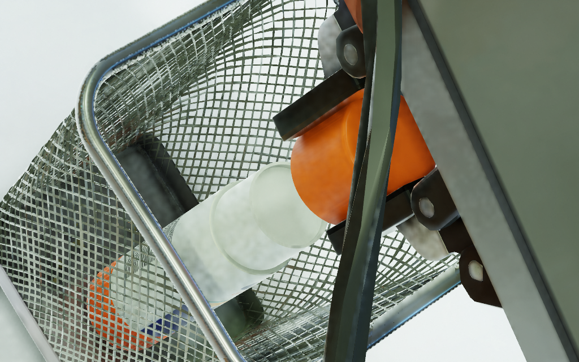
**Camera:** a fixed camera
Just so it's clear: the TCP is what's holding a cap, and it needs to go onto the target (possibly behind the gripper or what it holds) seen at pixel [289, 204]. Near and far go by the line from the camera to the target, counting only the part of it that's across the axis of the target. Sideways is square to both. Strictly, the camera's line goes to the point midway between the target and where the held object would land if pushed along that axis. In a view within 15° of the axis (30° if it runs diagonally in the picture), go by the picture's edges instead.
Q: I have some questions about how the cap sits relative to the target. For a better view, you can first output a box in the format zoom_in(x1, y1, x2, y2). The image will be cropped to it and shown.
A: zoom_in(160, 20, 430, 290)
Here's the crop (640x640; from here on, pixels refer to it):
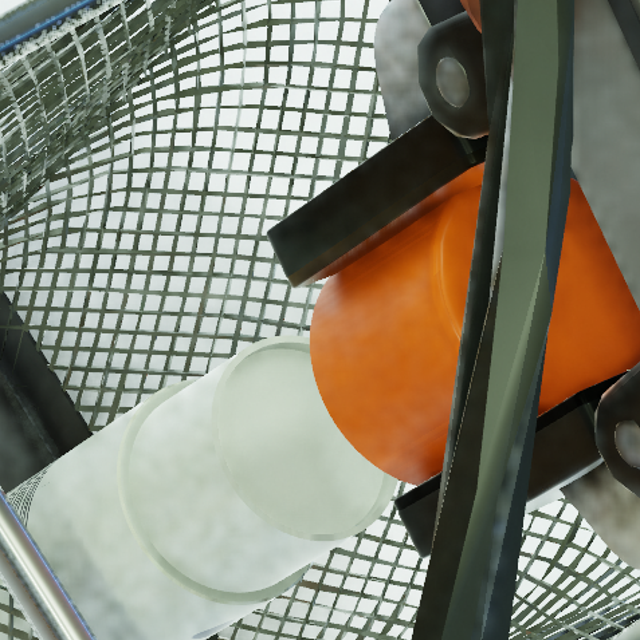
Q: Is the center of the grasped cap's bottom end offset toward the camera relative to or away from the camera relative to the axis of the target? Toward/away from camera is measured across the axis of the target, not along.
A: toward
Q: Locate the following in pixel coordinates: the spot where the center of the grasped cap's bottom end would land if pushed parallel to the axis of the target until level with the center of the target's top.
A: (275, 458)
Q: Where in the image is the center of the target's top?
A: (307, 437)
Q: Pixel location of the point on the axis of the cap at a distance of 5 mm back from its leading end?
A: (446, 350)
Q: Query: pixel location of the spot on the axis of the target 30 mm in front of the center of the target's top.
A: (446, 349)
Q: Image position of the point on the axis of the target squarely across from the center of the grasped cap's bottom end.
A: (454, 344)
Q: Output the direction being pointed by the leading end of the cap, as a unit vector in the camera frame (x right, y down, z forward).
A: [-0.49, 0.32, 0.81]
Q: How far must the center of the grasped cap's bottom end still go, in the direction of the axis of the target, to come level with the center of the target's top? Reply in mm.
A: 31.5 mm
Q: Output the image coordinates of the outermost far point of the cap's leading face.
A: (509, 311)
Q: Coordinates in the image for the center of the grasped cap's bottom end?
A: (422, 366)
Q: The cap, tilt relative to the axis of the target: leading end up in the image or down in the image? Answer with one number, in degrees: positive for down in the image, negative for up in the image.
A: 0
